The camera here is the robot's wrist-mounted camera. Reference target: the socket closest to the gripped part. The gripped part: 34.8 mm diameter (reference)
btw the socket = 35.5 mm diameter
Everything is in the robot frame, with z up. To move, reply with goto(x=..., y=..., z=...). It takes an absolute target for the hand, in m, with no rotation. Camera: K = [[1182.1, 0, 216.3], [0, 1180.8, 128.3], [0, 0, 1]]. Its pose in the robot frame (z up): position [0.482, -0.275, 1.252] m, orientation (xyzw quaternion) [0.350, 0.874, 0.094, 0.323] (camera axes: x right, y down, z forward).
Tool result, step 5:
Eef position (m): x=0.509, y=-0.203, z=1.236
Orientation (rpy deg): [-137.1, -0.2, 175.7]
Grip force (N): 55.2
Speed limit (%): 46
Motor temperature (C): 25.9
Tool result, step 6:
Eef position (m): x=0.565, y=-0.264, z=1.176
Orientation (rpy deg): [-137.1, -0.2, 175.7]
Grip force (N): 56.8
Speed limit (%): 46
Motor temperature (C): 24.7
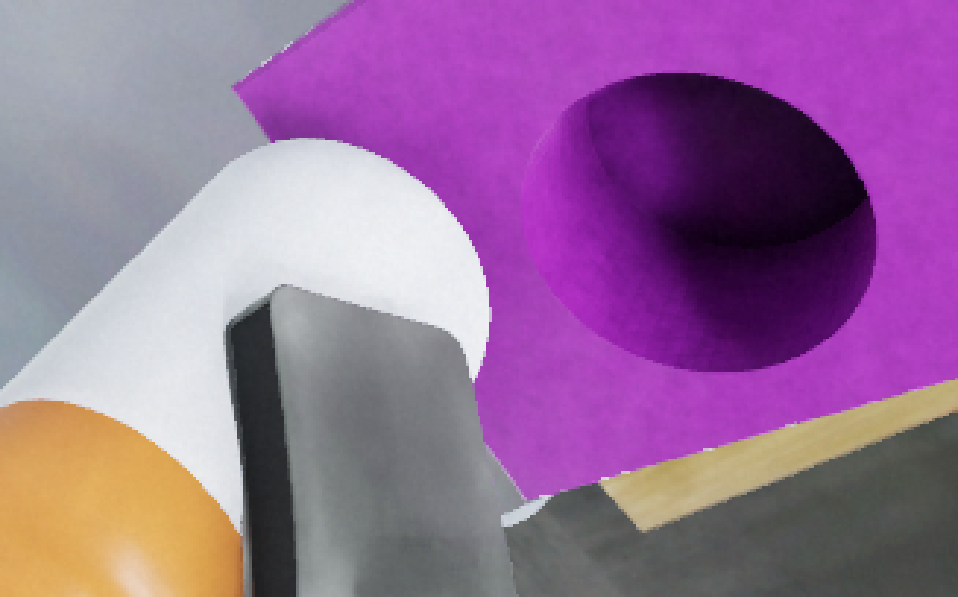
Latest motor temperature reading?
24.7 C
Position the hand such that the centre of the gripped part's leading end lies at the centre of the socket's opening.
goto(x=0.540, y=-0.244, z=1.159)
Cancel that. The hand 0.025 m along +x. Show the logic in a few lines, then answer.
Now at x=0.565, y=-0.264, z=1.176
Move by x=0.025, y=0.000, z=0.000
x: 0.565 + 0.025 = 0.590
y: -0.264 + 0.000 = -0.264
z: 1.176 + 0.000 = 1.176
So: goto(x=0.590, y=-0.264, z=1.176)
